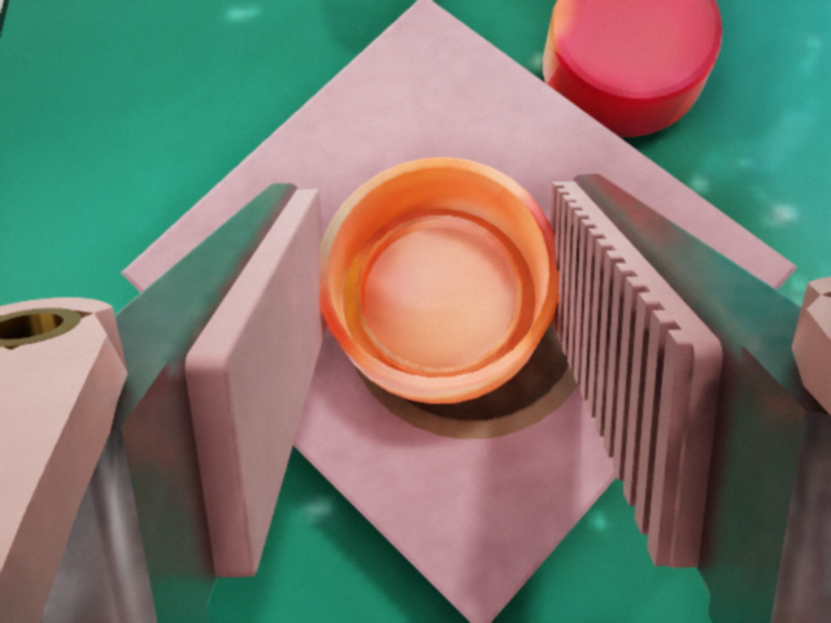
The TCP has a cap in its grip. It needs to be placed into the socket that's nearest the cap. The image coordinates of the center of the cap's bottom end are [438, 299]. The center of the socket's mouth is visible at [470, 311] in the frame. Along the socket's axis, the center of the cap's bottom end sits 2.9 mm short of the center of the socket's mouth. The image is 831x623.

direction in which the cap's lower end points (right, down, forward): [0.00, 0.30, 0.95]

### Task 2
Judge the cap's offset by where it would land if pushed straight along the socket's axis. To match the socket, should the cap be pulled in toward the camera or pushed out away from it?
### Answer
Pulled in
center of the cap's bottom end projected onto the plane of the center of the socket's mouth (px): [439, 306]
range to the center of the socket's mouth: 12.2 cm

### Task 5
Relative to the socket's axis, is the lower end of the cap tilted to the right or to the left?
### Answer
left

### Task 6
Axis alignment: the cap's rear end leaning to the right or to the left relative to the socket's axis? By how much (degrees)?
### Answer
right, 4°
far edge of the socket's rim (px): [463, 211]

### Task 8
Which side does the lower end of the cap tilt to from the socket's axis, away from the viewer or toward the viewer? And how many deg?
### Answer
away, 1°
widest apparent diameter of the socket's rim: 221 px
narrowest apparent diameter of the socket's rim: 208 px

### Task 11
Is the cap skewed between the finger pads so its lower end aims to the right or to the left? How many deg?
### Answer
left, 1°
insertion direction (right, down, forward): [0.07, 0.32, 0.95]

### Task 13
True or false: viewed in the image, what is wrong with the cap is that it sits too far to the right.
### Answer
False
